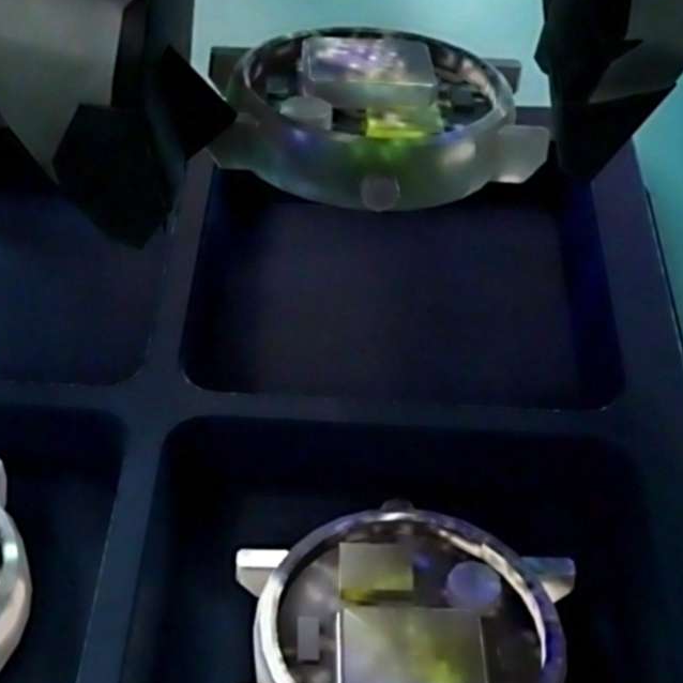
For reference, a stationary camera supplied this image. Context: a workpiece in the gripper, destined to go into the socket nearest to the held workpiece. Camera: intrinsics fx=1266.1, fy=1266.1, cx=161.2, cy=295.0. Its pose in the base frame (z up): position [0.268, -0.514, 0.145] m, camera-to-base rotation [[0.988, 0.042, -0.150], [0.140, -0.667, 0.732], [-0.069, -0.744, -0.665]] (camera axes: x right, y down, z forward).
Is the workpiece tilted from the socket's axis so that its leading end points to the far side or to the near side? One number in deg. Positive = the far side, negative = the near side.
-8
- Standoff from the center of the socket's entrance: 0.030 m
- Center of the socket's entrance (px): (396, 253)
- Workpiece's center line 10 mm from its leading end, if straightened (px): (366, 83)
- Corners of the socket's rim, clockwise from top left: (221, 133), (580, 142), (628, 412), (174, 388)

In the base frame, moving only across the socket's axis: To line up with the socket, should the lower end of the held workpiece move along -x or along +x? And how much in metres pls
0.006 m +x
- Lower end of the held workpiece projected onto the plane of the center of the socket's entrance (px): (355, 312)
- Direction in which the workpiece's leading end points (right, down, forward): [-0.02, 0.82, 0.57]

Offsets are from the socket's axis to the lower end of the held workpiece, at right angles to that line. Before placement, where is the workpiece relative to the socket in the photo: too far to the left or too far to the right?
It's too far to the left.

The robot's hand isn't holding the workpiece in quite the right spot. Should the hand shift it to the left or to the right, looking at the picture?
It should shift it to the right.

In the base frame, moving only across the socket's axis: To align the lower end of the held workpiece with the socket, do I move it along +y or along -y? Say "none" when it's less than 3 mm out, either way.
+y

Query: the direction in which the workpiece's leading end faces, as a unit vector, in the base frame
[-0.07, -0.13, -0.99]

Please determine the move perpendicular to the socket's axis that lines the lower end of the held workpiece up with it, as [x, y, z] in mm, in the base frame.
[5.9, 14.0, 0.0]
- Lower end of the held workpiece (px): (363, 147)
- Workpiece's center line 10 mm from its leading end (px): (371, 78)
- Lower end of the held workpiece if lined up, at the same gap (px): (407, 90)
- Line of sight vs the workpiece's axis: 63°

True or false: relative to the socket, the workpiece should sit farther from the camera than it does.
True

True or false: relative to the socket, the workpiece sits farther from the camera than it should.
False

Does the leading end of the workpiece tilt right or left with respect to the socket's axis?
Left

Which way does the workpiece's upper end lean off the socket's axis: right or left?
Right
